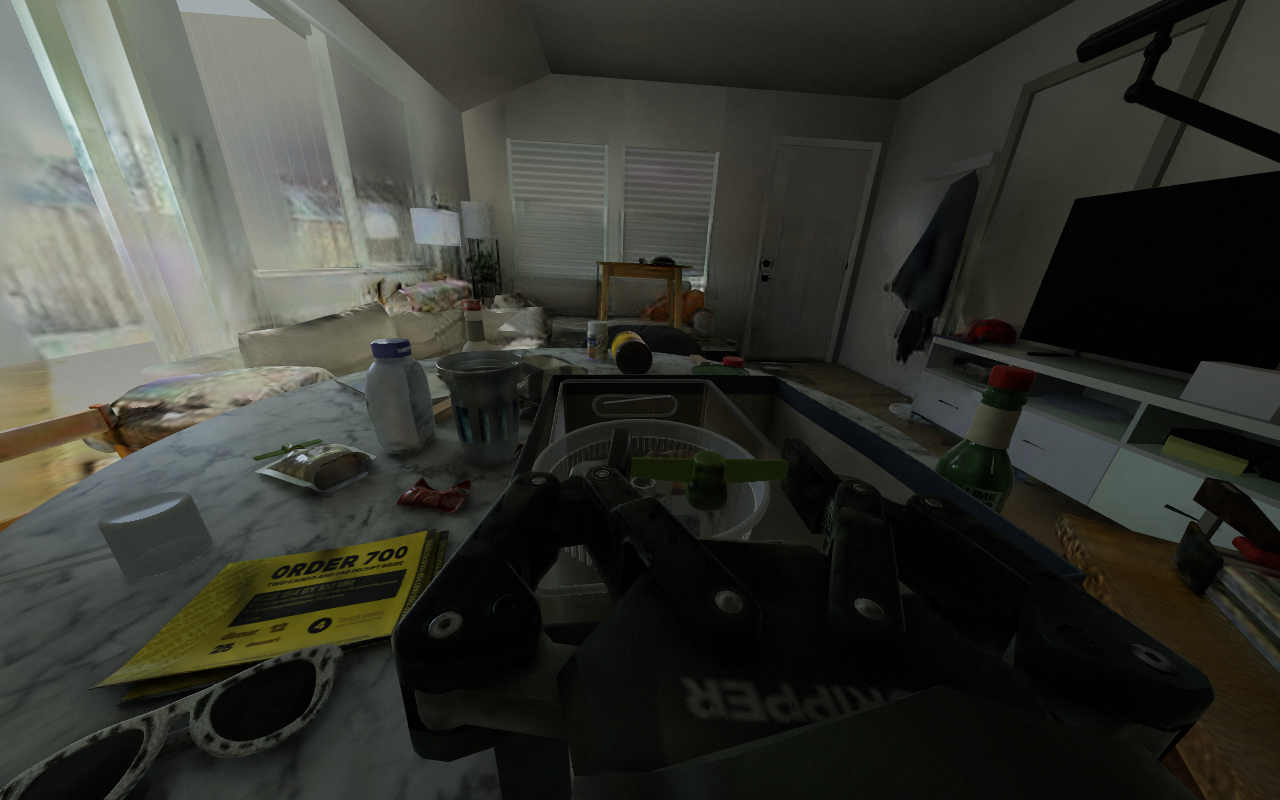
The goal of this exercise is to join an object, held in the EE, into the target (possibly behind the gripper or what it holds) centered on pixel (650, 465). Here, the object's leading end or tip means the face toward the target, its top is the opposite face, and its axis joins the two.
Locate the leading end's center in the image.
(705, 501)
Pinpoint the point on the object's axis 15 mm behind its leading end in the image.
(708, 471)
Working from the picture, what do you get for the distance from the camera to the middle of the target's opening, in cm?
19.0 cm
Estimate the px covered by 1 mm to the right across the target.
2.0
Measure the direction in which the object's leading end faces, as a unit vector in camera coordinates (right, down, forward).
[-0.02, 0.93, 0.37]
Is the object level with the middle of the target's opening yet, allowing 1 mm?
yes
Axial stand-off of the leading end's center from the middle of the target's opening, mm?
0 mm
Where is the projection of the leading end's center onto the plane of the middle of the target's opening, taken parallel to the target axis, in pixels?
(705, 501)
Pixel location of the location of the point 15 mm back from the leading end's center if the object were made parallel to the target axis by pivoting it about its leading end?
(709, 471)
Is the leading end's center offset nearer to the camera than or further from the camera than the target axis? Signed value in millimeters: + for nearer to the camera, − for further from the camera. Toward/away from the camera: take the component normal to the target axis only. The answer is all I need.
26
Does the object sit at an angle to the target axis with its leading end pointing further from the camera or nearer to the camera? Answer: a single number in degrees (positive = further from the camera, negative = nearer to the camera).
1.3
